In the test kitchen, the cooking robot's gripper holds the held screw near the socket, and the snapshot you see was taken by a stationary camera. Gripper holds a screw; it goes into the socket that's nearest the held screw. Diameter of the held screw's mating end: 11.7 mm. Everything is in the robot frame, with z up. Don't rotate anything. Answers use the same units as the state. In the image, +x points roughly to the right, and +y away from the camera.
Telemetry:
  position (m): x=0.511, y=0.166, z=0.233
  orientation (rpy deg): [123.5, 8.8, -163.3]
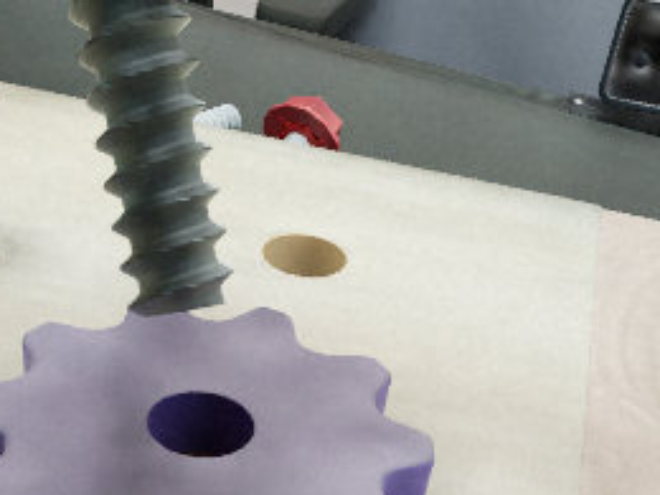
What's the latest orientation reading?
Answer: [123.5, 8.8, -163.3]

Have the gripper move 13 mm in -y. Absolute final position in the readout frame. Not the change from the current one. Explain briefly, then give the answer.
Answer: Now at x=0.511, y=0.166, z=0.233
Move by x=0.000, y=-0.013, z=0.000
x: 0.511 + 0.000 = 0.511
y: 0.166 - 0.013 = 0.153
z: 0.233 + 0.000 = 0.233
So: x=0.511, y=0.153, z=0.233
